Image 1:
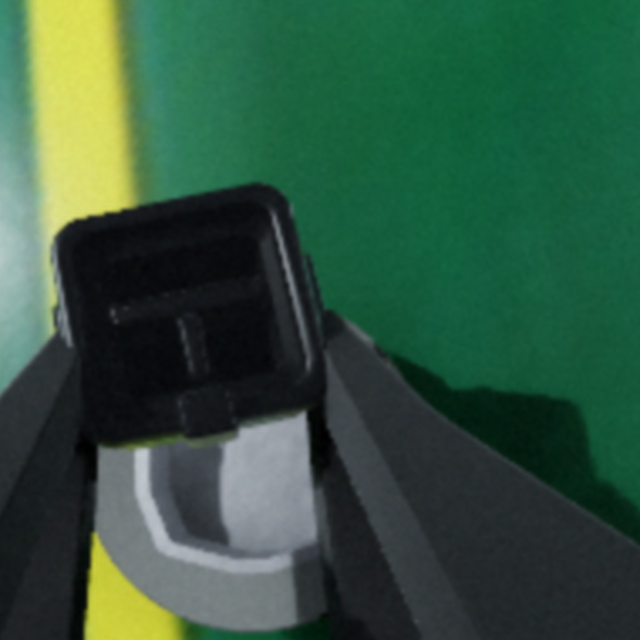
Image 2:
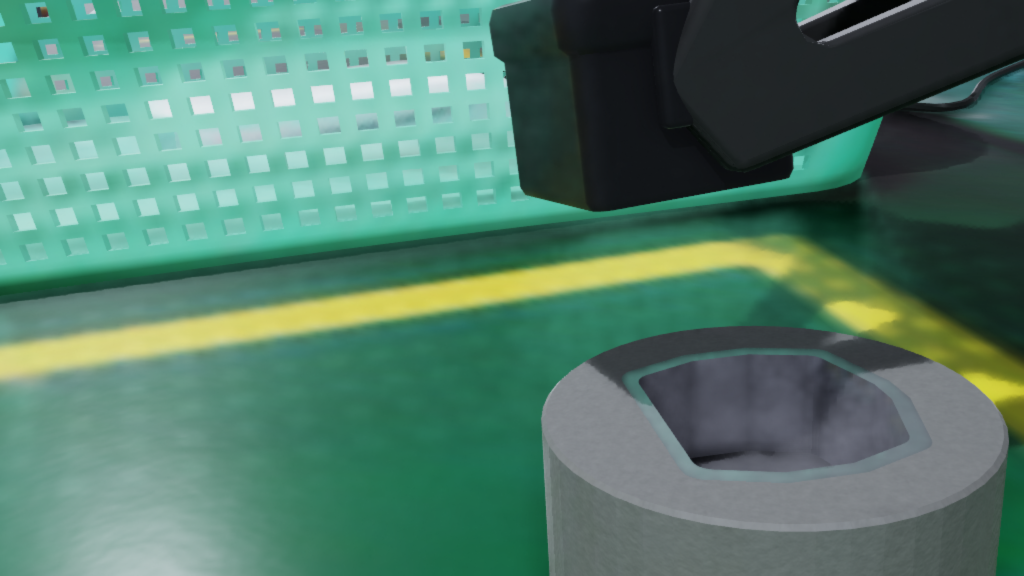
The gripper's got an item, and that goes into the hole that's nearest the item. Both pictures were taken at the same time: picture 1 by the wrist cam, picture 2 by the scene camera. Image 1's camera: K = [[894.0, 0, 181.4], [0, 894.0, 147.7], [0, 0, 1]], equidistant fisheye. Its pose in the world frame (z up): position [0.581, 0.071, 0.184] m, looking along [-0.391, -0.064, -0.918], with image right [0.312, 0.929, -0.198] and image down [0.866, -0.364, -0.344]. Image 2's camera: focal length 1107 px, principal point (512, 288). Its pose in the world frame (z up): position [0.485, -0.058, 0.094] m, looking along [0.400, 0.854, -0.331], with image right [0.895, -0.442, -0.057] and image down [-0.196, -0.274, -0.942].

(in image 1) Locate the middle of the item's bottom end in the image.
(196, 346)
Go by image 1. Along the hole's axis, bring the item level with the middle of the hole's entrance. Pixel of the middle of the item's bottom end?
(230, 371)
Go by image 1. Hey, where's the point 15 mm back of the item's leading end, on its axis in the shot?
(190, 324)
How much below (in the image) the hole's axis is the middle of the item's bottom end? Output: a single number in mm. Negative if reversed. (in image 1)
-16
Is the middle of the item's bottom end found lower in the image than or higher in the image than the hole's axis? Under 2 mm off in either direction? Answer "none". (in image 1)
higher
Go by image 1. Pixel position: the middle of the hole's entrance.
(248, 462)
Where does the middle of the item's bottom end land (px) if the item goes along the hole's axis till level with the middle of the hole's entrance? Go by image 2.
(653, 429)
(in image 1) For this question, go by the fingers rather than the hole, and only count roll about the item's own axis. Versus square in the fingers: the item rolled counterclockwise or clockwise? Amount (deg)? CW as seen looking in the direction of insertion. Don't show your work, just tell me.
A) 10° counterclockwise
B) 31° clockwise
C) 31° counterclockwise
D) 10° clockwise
A
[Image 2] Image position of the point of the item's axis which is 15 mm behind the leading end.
(637, 62)
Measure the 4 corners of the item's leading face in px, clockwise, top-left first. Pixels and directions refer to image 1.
(87, 279), (270, 242), (310, 414), (117, 454)
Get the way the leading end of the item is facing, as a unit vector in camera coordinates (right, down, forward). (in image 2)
[0.13, 0.97, 0.21]
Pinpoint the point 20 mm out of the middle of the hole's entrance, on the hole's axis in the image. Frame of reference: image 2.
(767, 268)
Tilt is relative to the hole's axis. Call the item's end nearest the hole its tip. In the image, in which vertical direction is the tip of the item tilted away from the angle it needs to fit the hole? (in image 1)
Down
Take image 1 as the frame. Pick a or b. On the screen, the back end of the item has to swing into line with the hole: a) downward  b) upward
a
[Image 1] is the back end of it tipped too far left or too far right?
right
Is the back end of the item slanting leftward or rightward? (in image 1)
It slants rightward.
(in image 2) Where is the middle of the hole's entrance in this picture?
(764, 406)
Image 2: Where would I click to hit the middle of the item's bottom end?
(649, 185)
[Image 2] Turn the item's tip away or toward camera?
away
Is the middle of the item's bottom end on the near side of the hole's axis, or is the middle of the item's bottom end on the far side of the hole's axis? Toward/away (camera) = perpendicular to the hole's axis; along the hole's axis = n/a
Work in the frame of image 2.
near side
